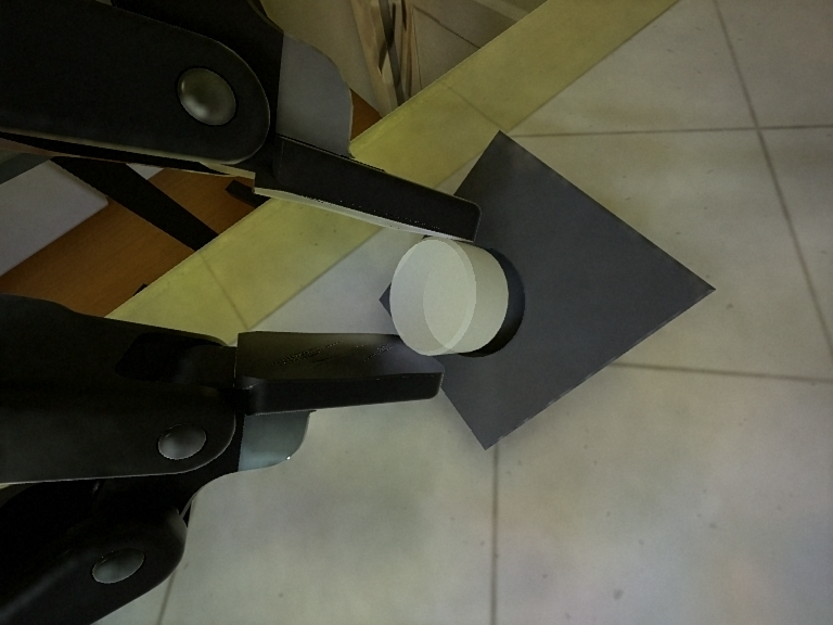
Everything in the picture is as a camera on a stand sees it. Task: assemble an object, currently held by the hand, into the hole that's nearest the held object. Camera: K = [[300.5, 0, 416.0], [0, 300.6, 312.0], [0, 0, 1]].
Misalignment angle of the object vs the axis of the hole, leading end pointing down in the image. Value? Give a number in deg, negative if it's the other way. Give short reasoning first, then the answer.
Leading end at [460, 299]
10 mm back along its center line: [433, 296]
If it were straight, that would be at [438, 299]
The difference has a component of 2.8 px up in the image
At about 4.34 px/mm, that's 2.8 / 4.34 = 0.6 mm
Its tail end leans asin(0.6 / 10) = 3° that way, so its leading end points down in the image
=> +3
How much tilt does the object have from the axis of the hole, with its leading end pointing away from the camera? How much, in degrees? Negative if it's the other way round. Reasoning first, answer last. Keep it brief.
Leading end at [460, 299]
10 mm back along its center line: [433, 296]
If it were straight, that would be at [438, 299]
The difference has a component of 5.3 px farther from the camera
At about 3.58 px/mm, that's 5.3 / 3.58 = 1.5 mm
Its tail end leans asin(1.5 / 10) = 9° that way, so its leading end points closer to the camera
=> -9
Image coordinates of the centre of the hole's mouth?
[468, 301]
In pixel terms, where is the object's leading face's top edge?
[461, 246]
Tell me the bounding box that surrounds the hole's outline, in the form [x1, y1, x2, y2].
[424, 245, 525, 357]
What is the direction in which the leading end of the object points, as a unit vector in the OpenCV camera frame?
[0.73, 0.03, 0.69]
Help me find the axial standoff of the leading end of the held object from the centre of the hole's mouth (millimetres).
5.0 mm
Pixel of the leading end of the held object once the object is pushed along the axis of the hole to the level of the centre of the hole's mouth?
[469, 298]
